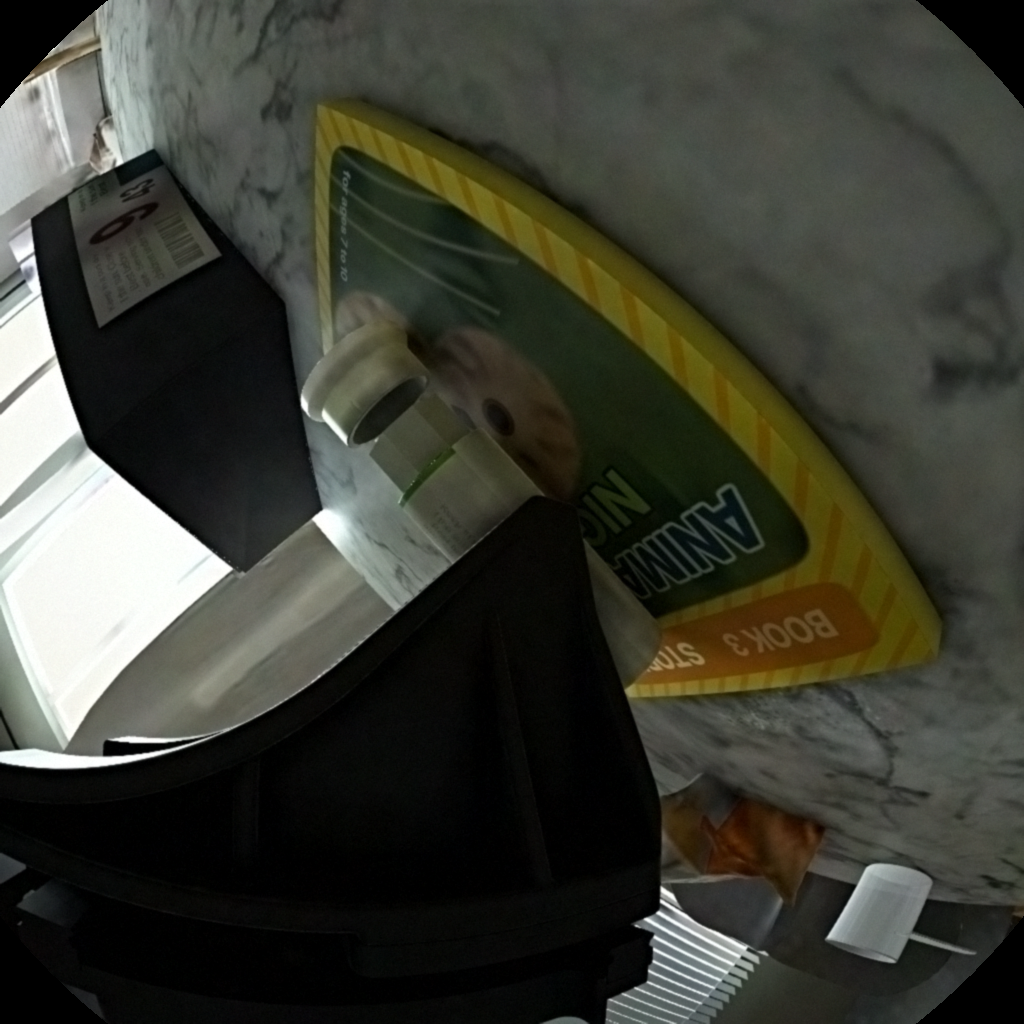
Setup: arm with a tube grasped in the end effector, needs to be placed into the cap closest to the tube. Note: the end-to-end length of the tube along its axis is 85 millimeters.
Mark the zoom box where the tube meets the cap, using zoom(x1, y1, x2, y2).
zoom(280, 290, 550, 560)
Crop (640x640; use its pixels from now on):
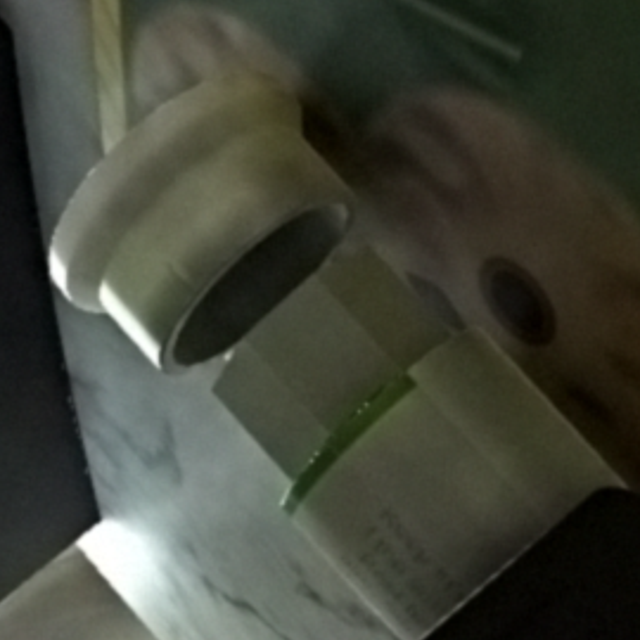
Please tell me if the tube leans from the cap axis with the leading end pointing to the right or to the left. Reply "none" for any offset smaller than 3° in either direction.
none
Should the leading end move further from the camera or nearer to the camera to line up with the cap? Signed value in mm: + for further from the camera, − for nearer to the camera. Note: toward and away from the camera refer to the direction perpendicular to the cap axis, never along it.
1.7
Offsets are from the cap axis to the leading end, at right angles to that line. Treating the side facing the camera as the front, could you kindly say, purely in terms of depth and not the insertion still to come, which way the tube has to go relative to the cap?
Toward the back
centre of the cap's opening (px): (261, 286)
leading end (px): (296, 324)
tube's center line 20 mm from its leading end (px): (419, 460)
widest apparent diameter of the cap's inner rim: 230 px
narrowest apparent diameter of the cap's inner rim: 64 px
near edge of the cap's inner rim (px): (237, 259)
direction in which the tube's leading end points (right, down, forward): [-0.67, -0.74, -0.05]
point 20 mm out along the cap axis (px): (381, 417)
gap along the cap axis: 6.4 mm
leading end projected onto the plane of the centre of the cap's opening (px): (258, 282)
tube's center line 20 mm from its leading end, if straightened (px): (420, 459)
